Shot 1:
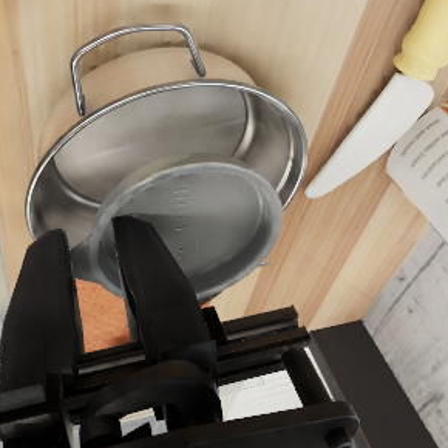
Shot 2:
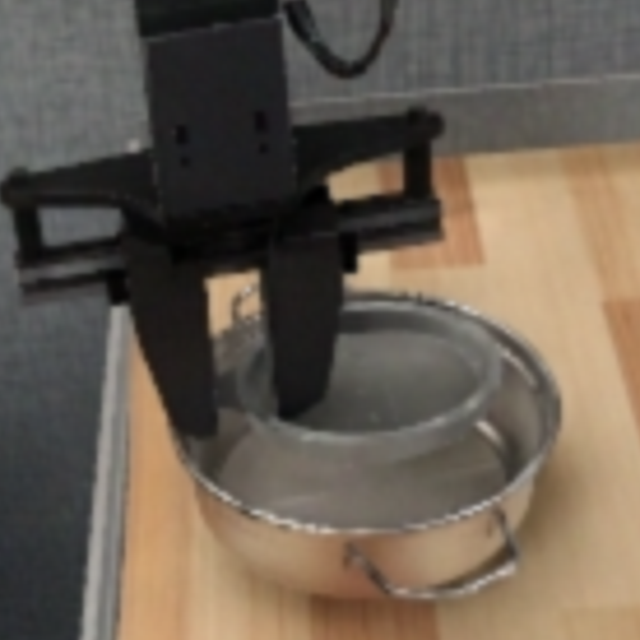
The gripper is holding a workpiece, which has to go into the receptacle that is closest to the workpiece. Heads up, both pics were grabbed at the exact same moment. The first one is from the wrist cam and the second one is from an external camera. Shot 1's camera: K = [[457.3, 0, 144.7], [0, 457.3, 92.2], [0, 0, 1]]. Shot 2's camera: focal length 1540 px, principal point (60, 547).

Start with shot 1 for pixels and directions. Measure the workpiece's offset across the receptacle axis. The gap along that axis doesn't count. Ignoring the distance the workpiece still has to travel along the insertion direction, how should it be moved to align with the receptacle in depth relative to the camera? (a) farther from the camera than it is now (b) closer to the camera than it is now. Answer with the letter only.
b
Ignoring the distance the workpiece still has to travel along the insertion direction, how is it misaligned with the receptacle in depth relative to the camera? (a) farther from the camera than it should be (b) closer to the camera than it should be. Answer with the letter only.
a
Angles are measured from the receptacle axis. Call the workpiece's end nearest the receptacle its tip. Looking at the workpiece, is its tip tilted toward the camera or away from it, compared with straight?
away
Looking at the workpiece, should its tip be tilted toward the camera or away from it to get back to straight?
toward
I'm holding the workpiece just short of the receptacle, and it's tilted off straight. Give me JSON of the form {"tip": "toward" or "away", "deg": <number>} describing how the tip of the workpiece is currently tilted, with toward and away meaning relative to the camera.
{"tip": "away", "deg": 6}
